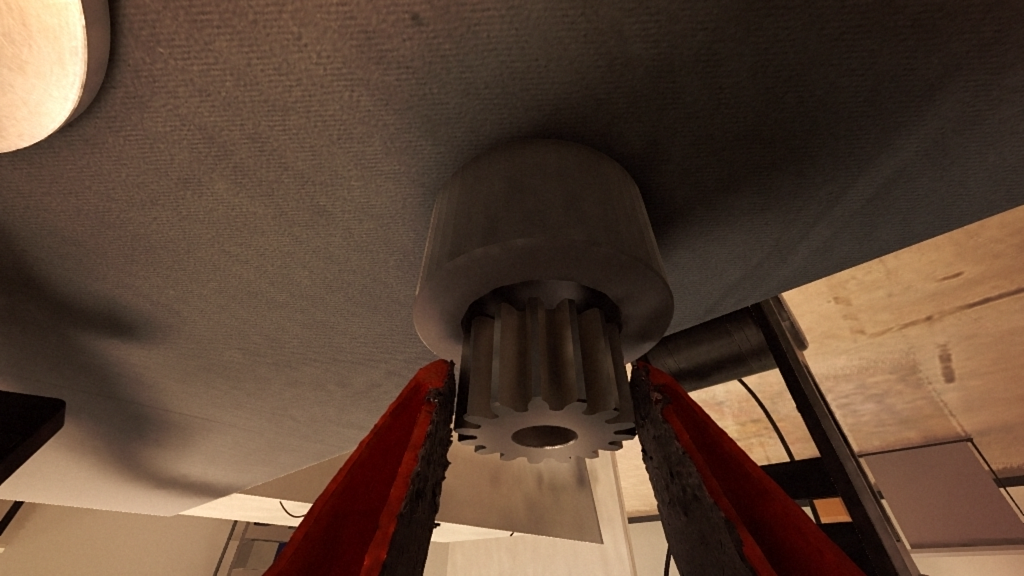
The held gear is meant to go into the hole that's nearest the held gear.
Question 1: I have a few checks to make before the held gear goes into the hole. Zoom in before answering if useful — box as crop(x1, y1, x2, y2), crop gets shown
crop(420, 140, 720, 440)
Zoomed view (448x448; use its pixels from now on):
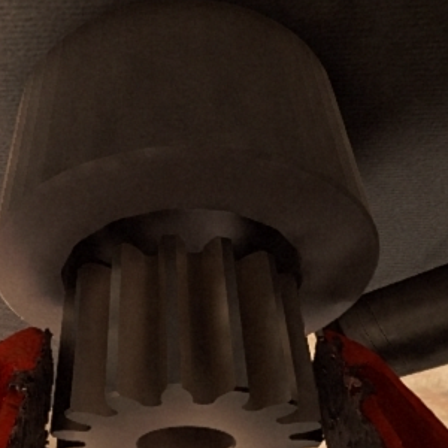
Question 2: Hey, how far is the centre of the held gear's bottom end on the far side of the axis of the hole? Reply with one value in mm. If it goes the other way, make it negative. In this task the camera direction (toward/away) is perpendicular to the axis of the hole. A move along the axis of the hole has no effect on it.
3
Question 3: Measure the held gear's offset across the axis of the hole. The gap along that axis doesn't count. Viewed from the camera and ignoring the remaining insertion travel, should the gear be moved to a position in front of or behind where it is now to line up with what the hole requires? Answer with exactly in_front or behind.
in_front
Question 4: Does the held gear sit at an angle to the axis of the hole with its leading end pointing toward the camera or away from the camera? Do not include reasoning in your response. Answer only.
away
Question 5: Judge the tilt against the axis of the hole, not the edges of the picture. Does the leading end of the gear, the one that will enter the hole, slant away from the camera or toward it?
away
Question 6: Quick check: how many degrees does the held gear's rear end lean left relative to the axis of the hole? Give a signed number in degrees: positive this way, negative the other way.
0
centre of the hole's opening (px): (181, 284)
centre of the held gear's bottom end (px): (180, 303)
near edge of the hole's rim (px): (177, 208)
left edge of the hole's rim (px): (62, 288)
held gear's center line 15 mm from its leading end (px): (183, 380)
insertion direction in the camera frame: [0.01, -0.78, 0.62]
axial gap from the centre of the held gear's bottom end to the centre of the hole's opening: 2 mm
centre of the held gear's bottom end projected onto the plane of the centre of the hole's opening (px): (179, 294)
